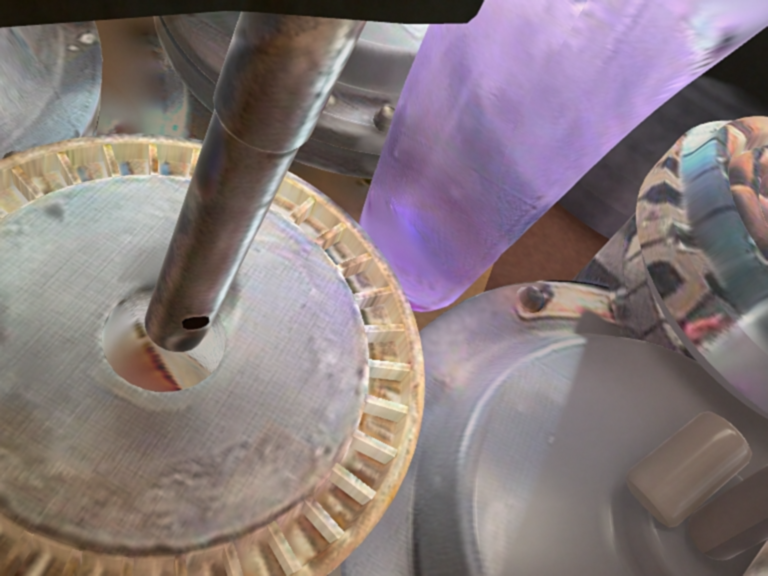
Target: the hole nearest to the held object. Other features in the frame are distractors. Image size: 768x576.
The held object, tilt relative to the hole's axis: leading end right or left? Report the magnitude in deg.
7 degrees left
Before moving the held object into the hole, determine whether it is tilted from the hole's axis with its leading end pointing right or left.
Left
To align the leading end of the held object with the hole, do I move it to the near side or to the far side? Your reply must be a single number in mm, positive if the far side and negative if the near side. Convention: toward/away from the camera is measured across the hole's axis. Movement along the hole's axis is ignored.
-0.3
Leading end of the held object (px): (176, 324)
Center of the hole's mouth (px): (165, 337)
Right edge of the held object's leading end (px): (207, 329)
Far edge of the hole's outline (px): (172, 286)
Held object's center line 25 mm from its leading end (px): (200, 265)
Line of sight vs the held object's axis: 30 degrees
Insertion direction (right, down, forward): [-0.30, 0.53, 0.79]
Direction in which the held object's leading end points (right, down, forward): [-0.41, 0.51, 0.76]
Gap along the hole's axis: 5.6 mm
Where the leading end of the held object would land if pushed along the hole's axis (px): (174, 336)
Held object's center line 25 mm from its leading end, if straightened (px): (184, 262)
